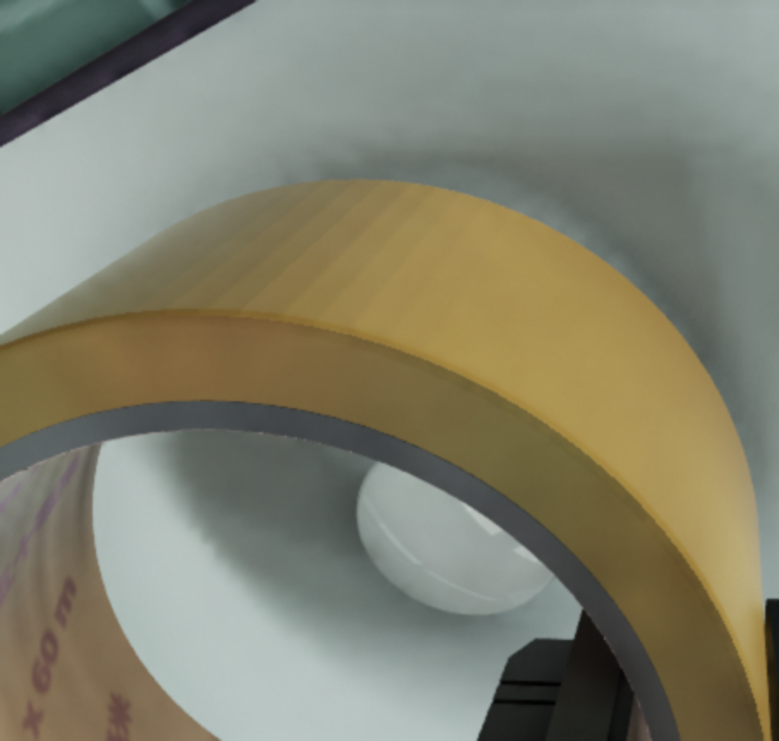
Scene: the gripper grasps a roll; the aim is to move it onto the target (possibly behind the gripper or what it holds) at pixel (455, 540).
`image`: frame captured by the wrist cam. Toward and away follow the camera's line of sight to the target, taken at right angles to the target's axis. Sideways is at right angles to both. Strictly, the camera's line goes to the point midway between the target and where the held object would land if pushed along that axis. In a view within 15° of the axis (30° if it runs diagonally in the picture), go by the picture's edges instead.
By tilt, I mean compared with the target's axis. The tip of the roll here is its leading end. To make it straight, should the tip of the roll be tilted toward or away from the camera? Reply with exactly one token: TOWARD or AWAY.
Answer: TOWARD
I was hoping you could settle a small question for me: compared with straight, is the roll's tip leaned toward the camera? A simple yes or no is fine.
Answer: No
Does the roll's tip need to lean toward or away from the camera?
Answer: It needs to lean toward the camera.
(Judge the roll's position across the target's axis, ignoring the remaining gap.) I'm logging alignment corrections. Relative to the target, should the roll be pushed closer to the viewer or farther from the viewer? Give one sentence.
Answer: It should be pushed farther from the viewer.
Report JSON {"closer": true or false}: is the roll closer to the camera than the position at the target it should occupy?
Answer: {"closer": true}
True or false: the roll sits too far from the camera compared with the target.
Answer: False
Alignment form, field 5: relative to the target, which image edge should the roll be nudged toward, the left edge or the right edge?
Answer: Right edge
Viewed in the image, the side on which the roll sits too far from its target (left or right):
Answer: Left
